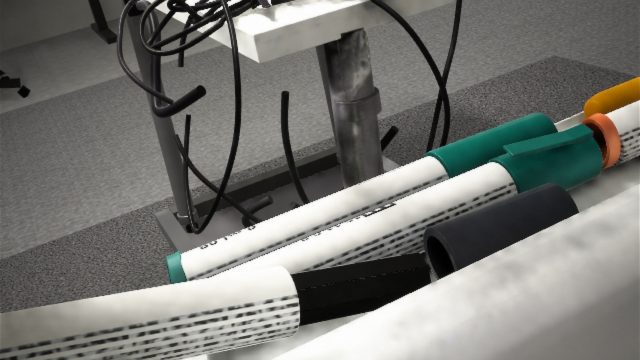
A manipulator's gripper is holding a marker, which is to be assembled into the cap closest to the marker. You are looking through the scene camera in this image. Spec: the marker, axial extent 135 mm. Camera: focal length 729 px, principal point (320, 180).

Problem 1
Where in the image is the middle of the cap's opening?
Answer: (441, 261)
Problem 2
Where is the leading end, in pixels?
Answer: (417, 276)
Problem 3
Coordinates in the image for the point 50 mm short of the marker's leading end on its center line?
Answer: (242, 309)
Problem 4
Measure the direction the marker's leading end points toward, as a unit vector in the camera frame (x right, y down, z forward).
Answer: [0.91, -0.11, 0.40]
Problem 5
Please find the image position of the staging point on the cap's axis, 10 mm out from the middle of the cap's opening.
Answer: (410, 274)
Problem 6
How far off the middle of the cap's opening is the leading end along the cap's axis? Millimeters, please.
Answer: 9 mm
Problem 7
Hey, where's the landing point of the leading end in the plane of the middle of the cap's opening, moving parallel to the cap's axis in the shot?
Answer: (446, 264)
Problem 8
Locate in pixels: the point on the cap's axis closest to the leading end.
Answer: (413, 273)
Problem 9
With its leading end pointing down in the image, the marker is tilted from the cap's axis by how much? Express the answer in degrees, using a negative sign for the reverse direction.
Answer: +10
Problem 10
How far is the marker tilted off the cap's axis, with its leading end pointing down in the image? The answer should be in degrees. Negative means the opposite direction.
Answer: +10
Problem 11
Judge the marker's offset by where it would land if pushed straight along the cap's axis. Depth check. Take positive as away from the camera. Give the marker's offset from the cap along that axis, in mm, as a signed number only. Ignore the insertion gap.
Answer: -3
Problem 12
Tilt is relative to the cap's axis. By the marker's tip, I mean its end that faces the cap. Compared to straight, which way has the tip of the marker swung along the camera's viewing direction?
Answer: Away from the camera
